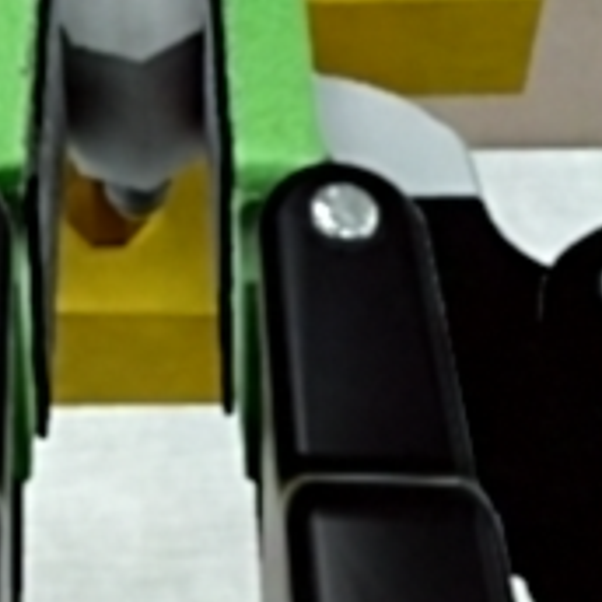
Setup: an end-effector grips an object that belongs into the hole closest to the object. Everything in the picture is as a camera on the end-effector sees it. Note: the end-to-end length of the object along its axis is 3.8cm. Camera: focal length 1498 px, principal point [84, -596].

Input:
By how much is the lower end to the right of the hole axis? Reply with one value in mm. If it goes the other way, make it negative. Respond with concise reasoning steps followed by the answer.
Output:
Lower end at [138, 205], hole at [107, 198]
Gap along the axis ≈ 3.3 mm
Pushed straight in, it lands at [139, 222]
Its miss has a component of 30.5 px to the right
Scale that way ≈ 9.17 px/mm
Offset = 30.5 / 9.17 = 3.3 mm
Final answer: 3.3
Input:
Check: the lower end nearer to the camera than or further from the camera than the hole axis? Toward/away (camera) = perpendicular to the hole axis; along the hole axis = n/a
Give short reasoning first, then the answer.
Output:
Lower end at [138, 205], hole at [107, 198]
Gap along the axis ≈ 3.3 mm
Pushed straight in, it lands at [139, 222]
Its miss has a component of 24.9 px nearer to the camera
Scale that way ≈ 9.16 px/mm
Offset = 24.9 / 9.16 = 2.7 mm
Final answer: Nearer
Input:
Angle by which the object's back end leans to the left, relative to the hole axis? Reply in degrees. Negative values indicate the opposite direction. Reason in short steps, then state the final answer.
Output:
Lower end at [138, 205]
30 mm back along its center line: [131, 31]
If it were straight, that would be at [134, 36]
The difference has a component of 3.0 px to the left
At about 10.4 px/mm, that's 3.0 / 10.4 = 0.3 mm
Its back end leans asin(0.3 / 30) = 1° that way, so its lower end points to the right
Final answer: 1
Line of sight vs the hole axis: 29°
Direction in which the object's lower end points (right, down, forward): [0.04, 0.84, 0.53]
